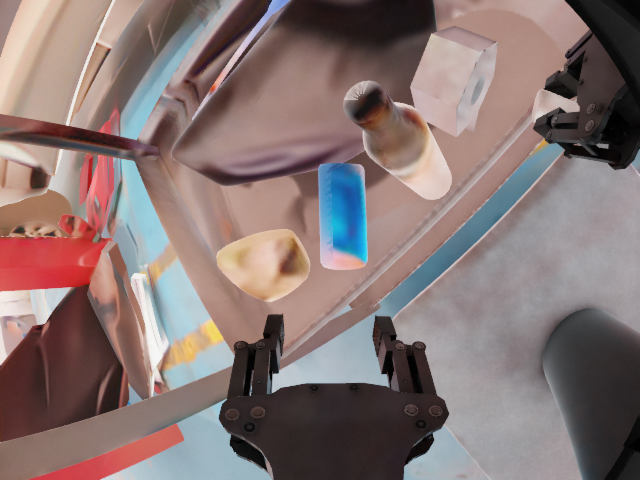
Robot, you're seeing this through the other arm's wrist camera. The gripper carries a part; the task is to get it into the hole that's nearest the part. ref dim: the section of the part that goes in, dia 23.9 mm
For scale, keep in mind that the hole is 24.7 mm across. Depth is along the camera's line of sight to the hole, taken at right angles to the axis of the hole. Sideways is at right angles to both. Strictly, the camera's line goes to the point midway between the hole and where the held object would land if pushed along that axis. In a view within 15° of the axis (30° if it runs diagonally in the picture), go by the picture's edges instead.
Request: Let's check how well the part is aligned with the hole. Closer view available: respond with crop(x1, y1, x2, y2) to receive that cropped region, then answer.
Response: crop(470, 20, 580, 130)
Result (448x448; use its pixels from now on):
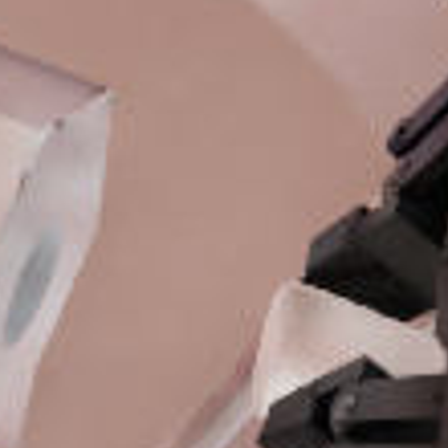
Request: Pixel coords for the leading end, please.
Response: (270, 346)
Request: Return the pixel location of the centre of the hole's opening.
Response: (34, 284)
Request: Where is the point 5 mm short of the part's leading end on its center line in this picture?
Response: (297, 357)
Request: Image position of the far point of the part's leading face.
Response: (258, 344)
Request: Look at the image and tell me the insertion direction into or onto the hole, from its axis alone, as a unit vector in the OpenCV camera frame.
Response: [-0.73, -0.56, 0.40]
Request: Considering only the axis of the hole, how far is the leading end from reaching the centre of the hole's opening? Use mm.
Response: 40.3 mm
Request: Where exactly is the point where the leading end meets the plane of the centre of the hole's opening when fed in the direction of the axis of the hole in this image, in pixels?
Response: (52, 233)
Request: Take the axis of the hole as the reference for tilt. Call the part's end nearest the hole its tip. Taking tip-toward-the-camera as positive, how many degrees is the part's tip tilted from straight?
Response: 11.4 degrees
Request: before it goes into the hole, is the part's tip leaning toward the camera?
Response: yes
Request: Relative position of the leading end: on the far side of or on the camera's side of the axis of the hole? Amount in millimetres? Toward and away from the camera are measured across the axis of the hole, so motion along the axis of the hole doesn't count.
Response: Hard to tell from this view: probably between 5.0 mm to the camera's side and 9.0 mm to the far side. I'd look again from closer, or from another side.
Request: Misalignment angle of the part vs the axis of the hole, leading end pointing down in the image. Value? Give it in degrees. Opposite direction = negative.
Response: 9.7
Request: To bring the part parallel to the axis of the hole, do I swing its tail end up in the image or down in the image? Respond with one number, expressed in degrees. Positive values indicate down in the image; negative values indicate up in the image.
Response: 9.7
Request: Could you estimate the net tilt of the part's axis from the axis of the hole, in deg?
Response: 15.0
